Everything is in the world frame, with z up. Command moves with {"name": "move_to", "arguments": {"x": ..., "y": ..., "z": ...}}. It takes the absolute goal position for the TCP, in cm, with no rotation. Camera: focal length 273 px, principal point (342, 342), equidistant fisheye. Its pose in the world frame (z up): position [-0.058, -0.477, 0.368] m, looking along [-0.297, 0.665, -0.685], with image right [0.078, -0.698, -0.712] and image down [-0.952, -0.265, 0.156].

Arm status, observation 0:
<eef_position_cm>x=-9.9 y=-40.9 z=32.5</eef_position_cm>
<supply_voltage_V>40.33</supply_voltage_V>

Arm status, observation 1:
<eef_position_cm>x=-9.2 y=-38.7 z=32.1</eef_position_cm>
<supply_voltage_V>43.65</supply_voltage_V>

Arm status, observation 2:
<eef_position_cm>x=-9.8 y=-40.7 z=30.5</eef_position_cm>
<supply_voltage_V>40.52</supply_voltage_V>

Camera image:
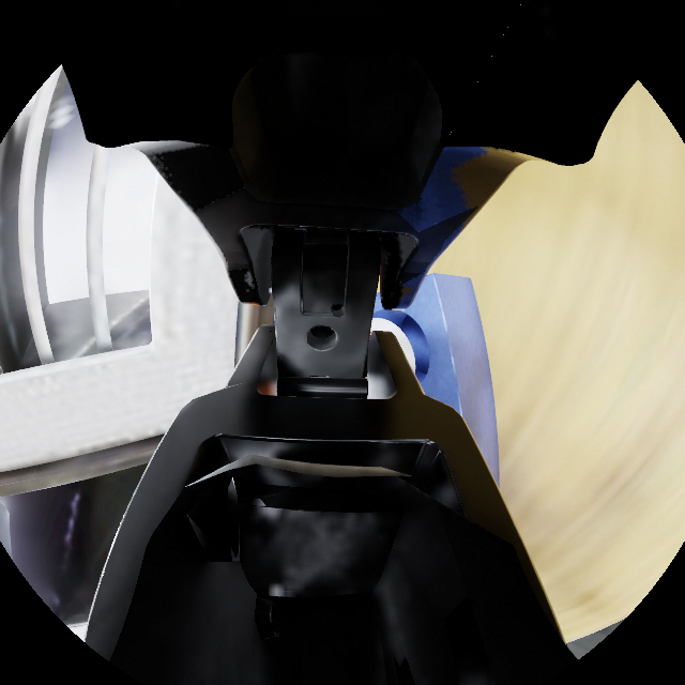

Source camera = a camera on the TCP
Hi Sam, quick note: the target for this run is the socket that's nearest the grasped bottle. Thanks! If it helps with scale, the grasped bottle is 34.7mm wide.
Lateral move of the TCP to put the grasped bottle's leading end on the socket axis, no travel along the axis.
{"name": "move_to", "arguments": {"x": -9.7, "y": -40.5, "z": 30.5}}

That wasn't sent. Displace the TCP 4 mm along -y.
{"name": "move_to", "arguments": {"x": -9.8, "y": -41.1, "z": 30.5}}
